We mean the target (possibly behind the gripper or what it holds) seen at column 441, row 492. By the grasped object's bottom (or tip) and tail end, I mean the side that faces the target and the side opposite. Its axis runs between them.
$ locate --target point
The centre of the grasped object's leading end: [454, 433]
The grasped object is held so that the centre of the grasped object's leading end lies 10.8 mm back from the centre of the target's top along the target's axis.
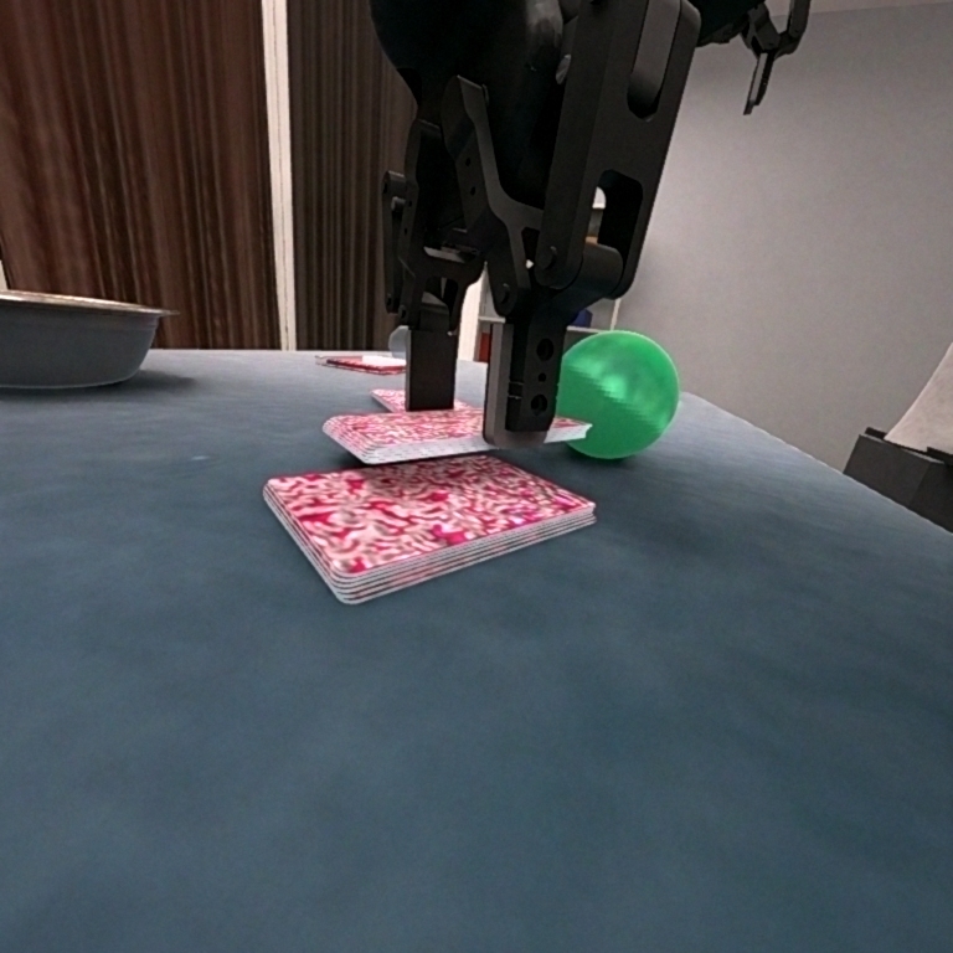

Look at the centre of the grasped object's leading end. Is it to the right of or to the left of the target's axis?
Right
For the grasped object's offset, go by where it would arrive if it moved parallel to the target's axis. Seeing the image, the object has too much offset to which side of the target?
The right
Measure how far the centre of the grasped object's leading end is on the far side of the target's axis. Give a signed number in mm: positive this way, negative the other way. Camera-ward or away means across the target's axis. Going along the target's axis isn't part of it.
37
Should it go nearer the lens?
Yes
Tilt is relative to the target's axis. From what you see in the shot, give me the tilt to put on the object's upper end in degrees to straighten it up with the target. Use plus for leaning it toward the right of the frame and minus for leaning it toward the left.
5°
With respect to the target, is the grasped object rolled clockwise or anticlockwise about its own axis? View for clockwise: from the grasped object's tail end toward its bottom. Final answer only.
Clockwise
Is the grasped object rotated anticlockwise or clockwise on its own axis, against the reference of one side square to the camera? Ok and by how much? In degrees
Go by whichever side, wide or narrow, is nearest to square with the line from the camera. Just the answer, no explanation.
Anticlockwise, 29 degrees
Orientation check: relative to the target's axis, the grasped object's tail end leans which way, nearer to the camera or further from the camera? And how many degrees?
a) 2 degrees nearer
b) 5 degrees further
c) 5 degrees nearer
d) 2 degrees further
d
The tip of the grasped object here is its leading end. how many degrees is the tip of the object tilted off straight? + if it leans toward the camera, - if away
+2°
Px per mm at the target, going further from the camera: 1.2
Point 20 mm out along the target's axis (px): [447, 430]
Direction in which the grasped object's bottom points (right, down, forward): [-0.02, 0.96, 0.29]
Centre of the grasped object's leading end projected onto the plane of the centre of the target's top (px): [451, 459]
